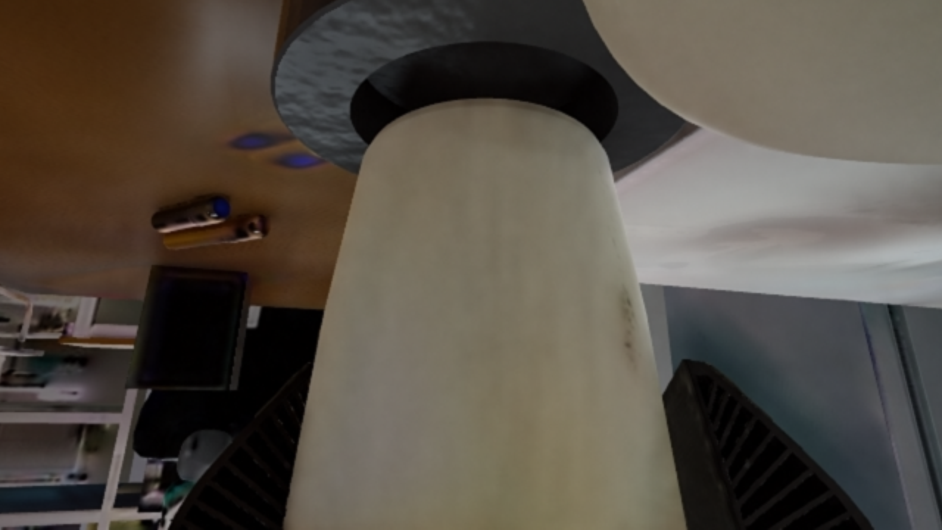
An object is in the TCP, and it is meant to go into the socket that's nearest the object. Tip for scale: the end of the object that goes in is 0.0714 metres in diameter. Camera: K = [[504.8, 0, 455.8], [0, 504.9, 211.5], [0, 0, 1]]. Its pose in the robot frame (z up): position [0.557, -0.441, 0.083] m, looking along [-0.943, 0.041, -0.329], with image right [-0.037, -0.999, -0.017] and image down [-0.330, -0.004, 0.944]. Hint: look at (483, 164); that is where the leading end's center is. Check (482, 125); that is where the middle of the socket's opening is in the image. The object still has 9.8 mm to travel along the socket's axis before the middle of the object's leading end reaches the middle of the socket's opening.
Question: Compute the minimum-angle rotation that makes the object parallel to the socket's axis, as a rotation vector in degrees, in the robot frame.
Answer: [0, -5, 0]

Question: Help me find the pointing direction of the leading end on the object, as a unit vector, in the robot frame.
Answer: [-0.09, -0.01, -1.00]

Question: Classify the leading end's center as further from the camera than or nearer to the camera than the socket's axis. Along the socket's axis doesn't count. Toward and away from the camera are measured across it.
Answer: Further

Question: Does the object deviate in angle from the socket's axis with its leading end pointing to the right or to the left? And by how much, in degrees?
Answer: 0 degrees

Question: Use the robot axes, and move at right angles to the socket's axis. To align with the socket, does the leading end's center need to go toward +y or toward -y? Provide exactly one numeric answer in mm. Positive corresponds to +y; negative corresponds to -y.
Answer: 0.5

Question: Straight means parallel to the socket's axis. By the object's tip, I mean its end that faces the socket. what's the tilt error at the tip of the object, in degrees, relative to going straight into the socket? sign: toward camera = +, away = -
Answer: -5°
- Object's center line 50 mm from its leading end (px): (482, 342)
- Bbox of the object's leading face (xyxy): [369, 93, 601, 211]
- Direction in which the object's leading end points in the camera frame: [0.03, -0.91, 0.41]
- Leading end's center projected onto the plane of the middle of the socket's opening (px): (483, 133)
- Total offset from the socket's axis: 4.6 mm
